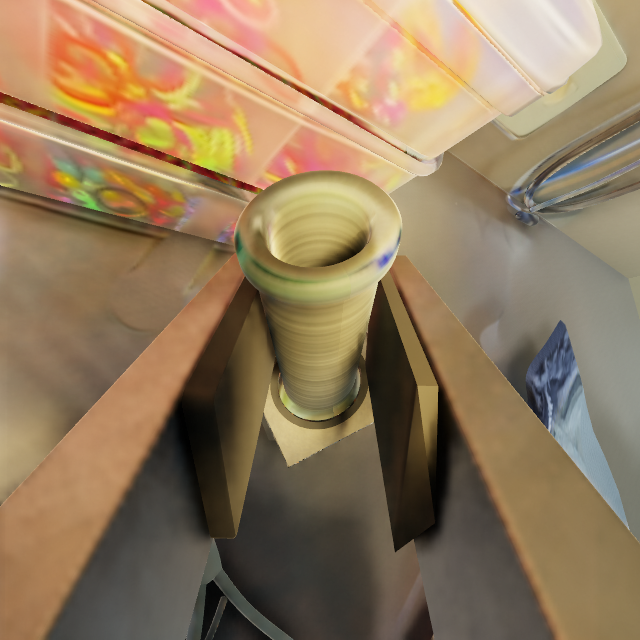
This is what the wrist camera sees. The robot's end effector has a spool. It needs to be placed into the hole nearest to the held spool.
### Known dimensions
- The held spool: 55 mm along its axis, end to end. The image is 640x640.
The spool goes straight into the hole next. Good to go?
No. Tilt the spool's rear end 5° right and 18° toward the bottom of the picture, pivoting on its leading end. Then guide it straight in.
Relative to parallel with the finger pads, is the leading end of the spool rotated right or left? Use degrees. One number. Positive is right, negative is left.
1
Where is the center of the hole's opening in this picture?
[320, 381]
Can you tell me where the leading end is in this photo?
[319, 381]
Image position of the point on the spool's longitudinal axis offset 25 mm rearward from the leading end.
[315, 340]
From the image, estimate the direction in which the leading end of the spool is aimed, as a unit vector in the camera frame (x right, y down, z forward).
[0.03, 0.46, 0.89]
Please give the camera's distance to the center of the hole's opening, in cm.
9.8 cm
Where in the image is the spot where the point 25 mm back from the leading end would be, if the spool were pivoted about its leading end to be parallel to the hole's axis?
[327, 381]
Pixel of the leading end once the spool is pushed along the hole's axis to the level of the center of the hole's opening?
[318, 381]
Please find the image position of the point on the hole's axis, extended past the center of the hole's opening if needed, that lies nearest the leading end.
[321, 381]
